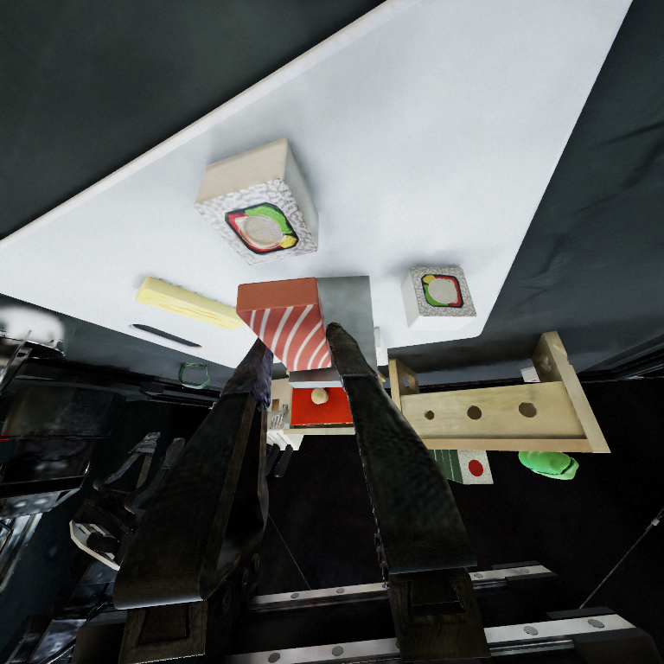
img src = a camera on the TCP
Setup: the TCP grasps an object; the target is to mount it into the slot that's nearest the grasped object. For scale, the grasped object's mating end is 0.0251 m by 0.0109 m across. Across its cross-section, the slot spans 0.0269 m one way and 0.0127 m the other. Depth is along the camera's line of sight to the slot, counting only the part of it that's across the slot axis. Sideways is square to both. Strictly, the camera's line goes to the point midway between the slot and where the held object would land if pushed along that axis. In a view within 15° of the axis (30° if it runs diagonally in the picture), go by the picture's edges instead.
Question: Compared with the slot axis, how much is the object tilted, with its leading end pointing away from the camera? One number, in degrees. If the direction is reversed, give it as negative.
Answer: 1
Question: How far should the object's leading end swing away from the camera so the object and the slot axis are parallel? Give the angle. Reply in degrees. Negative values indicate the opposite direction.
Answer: -1
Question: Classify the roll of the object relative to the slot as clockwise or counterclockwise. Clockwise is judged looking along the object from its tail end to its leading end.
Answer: Counterclockwise
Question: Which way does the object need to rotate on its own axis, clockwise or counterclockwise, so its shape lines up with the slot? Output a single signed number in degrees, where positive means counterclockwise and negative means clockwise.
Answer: -5
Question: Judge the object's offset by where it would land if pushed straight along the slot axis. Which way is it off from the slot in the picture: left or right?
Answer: Left
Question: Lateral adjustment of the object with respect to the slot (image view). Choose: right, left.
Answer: Right
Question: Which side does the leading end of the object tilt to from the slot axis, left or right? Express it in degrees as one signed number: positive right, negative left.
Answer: 0
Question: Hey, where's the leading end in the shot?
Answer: [310, 360]
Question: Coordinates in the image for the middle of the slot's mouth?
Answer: [326, 360]
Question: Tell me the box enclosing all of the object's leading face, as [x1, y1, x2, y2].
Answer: [289, 350, 331, 371]
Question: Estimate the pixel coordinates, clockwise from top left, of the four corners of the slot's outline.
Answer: [304, 350], [347, 349], [348, 369], [303, 370]
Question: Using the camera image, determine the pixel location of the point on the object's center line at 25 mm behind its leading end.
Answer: [303, 347]
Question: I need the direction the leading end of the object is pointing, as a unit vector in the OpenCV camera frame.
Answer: [0.05, 0.39, 0.92]
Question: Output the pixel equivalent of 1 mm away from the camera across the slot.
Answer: 1.6
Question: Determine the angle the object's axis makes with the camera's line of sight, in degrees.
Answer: 18
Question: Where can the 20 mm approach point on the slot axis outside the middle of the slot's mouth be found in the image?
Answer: [322, 349]
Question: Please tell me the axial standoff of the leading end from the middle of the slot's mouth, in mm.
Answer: 2
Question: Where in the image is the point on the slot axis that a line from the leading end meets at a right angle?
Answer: [325, 359]
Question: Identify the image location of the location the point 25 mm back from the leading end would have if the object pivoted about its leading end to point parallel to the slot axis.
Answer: [303, 346]
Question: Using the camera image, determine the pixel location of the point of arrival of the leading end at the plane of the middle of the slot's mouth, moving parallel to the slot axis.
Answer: [310, 361]
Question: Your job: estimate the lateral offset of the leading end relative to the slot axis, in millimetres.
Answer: 9
